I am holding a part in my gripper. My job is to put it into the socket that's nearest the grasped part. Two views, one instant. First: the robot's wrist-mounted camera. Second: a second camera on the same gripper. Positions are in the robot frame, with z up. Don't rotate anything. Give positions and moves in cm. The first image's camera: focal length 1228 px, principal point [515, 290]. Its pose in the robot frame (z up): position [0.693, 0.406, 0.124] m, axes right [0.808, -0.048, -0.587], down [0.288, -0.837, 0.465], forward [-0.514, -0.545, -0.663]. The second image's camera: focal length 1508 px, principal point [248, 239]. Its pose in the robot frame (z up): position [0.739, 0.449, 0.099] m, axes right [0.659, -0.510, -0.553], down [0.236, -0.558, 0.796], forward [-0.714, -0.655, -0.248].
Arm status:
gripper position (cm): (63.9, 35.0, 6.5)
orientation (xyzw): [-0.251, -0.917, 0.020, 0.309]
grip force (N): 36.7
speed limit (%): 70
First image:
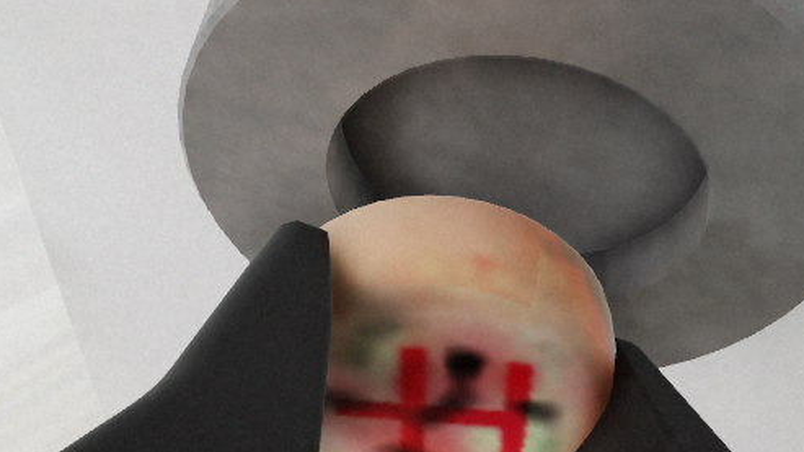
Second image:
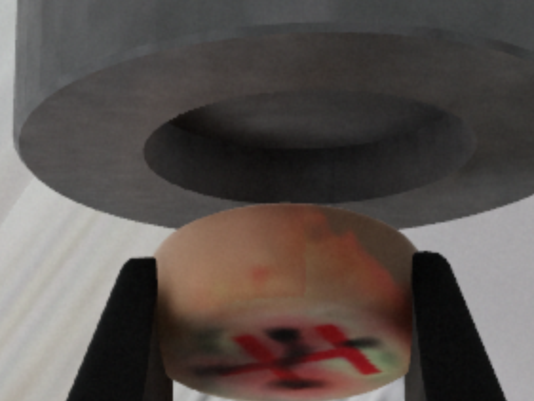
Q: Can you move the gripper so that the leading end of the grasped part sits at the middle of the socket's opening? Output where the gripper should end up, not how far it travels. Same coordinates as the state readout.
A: (64.0, 35.7, 5.7)
